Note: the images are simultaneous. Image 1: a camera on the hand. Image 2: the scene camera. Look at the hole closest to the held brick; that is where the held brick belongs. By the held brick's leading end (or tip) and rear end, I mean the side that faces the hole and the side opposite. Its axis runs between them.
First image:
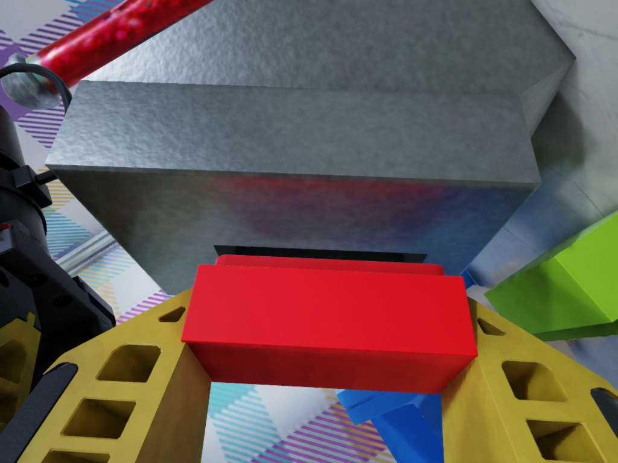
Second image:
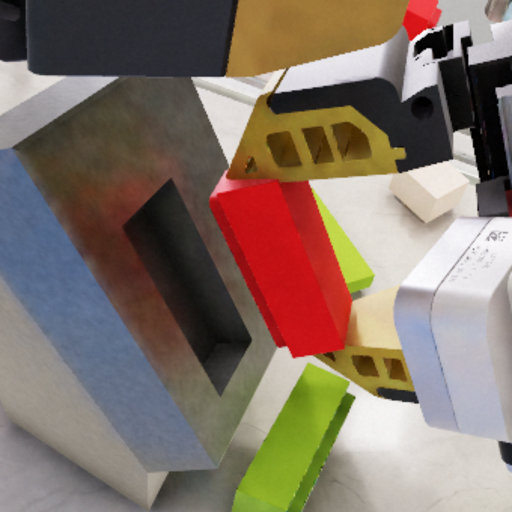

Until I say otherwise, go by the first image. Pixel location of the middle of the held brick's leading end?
[327, 283]
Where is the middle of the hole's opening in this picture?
[318, 269]
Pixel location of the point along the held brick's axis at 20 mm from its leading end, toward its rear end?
[325, 354]
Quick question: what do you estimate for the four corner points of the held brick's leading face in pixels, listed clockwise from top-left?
[214, 253], [447, 263], [422, 309], [230, 299]
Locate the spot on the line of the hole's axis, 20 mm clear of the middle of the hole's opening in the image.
[316, 329]
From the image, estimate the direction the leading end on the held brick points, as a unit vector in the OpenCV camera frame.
[0.05, -0.81, 0.58]
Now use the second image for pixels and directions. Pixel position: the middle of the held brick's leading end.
[253, 262]
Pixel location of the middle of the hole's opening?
[196, 291]
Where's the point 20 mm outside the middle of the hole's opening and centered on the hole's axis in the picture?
[252, 285]
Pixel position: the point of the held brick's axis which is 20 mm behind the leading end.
[309, 251]
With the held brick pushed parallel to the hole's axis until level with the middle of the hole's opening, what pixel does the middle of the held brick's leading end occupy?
[222, 266]
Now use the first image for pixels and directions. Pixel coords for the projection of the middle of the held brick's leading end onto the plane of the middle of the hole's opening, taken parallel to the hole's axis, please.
[328, 244]
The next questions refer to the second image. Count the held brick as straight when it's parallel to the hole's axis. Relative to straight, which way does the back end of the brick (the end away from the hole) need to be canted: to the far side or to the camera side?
Camera side
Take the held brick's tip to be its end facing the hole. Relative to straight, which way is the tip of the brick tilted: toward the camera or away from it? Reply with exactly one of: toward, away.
toward
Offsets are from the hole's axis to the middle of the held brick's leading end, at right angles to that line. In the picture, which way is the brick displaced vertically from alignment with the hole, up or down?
Up
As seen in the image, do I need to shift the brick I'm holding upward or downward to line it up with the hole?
downward
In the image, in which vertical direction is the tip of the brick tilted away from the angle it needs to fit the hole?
Down
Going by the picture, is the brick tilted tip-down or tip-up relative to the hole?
tip-down
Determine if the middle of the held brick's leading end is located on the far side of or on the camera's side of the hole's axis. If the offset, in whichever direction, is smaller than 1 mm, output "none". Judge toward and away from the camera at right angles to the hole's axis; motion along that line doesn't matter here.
far side
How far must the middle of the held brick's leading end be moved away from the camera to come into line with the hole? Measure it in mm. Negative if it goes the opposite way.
-18
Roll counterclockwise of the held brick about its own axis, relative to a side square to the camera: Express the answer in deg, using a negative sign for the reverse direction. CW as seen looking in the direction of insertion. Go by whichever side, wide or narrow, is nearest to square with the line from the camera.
26
